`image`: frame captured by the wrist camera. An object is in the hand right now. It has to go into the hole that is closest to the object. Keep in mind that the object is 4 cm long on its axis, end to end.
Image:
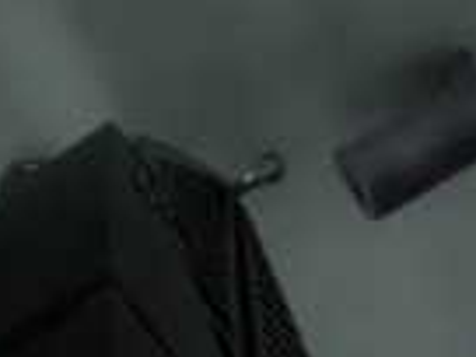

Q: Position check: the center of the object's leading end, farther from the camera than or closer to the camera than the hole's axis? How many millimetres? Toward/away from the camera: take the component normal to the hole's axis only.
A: Unclear from this view: probably between 2.0 mm closer and 11.0 mm farther. I'd look again from closer, or from another side.
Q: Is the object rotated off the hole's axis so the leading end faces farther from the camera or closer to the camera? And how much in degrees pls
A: closer, 1.6°
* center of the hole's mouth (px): [354, 186]
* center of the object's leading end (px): [284, 156]
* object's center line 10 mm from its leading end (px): [239, 187]
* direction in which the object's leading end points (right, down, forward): [0.82, -0.57, 0.04]
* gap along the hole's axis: 8.6 mm
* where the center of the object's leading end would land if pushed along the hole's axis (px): [324, 133]
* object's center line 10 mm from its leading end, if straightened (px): [236, 183]
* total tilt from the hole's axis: 5.4°
